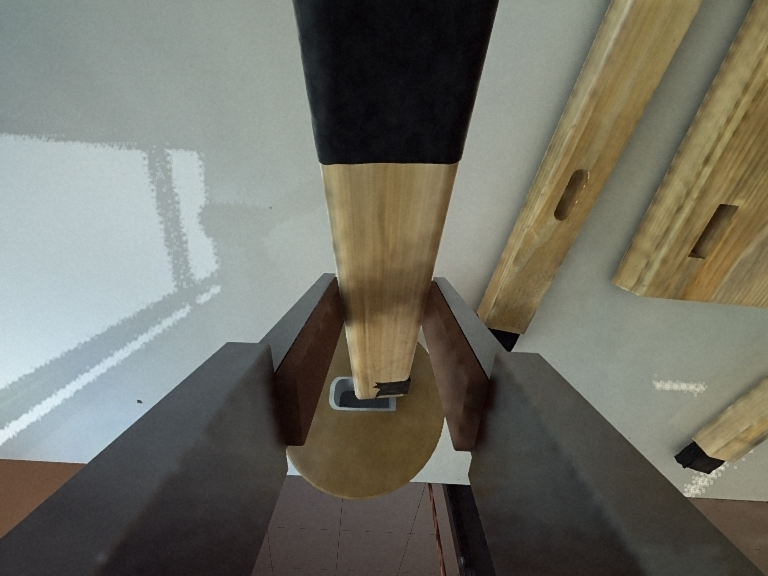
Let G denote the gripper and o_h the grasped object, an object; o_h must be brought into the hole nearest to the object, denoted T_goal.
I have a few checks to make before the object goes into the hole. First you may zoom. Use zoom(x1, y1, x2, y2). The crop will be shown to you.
zoom(270, 290, 440, 460)
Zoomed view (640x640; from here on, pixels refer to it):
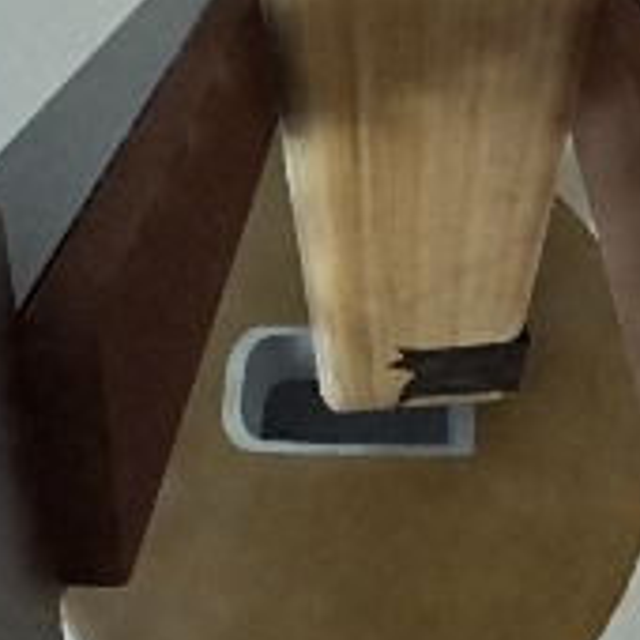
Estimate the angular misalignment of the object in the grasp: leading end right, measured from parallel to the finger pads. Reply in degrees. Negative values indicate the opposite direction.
0
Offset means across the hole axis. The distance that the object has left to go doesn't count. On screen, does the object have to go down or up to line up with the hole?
Down
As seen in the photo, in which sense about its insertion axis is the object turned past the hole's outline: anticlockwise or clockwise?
anticlockwise
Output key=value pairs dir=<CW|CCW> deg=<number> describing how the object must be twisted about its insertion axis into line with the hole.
dir=CW deg=5
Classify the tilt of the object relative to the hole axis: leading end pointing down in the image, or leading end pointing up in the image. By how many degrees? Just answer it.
6 degrees down
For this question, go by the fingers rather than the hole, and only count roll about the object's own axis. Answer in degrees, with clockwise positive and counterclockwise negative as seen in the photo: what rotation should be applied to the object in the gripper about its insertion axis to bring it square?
+6°
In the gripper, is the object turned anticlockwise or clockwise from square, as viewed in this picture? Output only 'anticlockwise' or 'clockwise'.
anticlockwise
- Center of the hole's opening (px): [349, 386]
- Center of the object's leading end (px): [415, 371]
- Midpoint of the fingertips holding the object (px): [427, 36]
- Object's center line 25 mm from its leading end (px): [418, 290]
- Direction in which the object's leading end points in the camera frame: [-0.03, 0.68, 0.73]
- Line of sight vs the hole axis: 14 degrees
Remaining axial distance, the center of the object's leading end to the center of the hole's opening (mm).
Can't tell exactly when looking along the axis: roughly 0 to 10 mm. A side view would settle it.
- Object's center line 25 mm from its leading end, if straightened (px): [419, 312]
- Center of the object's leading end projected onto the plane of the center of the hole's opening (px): [415, 376]
